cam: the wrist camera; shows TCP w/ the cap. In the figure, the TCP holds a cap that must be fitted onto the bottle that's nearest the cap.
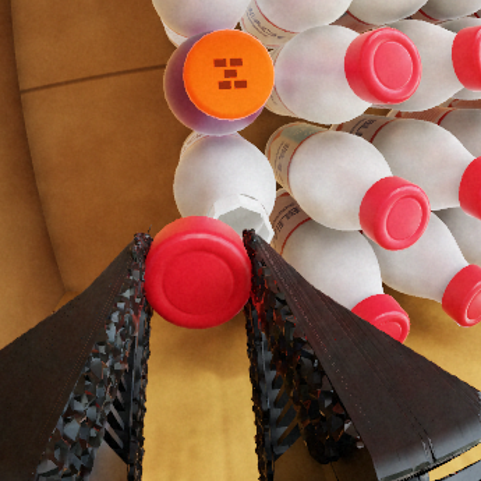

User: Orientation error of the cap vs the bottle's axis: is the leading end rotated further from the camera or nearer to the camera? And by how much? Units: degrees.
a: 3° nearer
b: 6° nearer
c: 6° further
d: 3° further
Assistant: c

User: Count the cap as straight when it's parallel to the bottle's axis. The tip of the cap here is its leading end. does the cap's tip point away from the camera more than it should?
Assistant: yes
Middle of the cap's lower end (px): (197, 264)
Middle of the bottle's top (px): (240, 235)
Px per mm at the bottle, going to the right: 2.9
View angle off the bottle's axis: 24°
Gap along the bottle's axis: 21.1 mm
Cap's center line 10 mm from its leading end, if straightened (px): (197, 281)
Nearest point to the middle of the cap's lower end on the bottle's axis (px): (249, 262)
